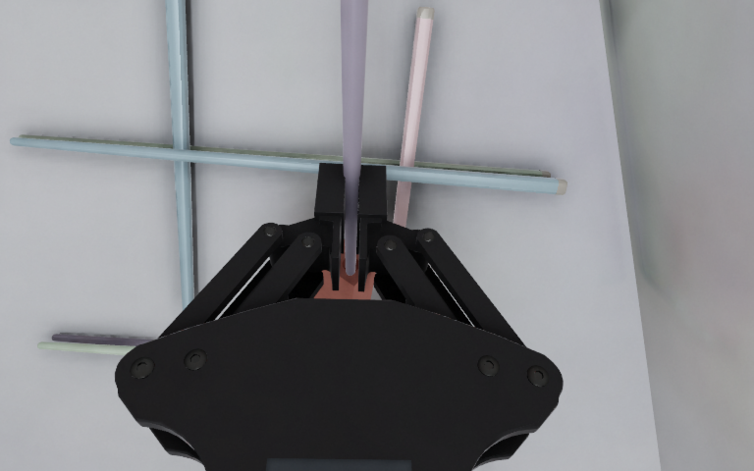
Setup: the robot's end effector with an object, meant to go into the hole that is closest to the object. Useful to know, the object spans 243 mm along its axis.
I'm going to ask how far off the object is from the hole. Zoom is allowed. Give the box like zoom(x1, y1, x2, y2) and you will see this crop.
zoom(310, 210, 410, 310)
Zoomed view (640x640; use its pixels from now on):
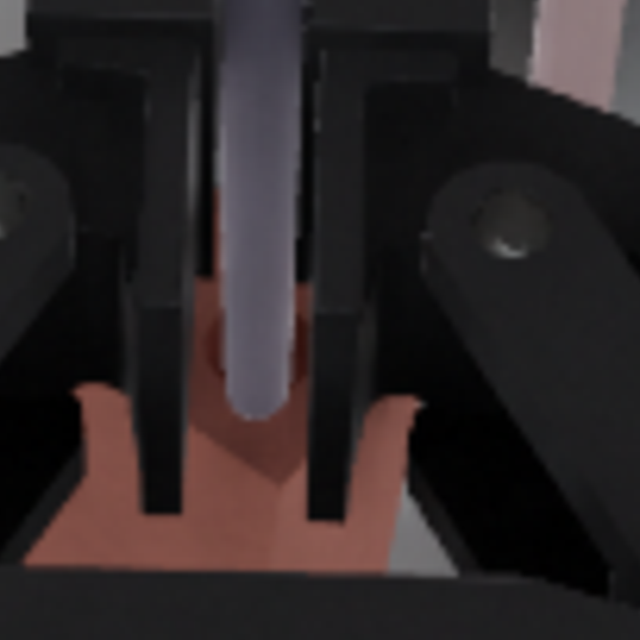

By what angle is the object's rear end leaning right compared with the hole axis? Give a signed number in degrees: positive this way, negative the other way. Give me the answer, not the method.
-3.6

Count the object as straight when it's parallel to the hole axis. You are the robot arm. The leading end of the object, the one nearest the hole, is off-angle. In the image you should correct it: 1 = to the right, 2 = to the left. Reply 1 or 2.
2

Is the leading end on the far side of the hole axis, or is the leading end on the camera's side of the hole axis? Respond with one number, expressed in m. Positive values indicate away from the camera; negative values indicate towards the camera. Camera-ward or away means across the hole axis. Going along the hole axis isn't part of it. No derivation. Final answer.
-0.005

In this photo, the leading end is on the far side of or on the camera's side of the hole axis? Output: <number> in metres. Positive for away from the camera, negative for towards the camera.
-0.005

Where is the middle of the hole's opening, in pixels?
(260, 346)

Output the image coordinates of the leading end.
(256, 402)

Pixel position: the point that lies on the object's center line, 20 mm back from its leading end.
(260, 183)

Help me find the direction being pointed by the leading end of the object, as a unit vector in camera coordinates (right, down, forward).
[-0.05, 0.63, 0.78]

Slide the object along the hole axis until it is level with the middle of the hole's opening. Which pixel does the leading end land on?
(254, 422)
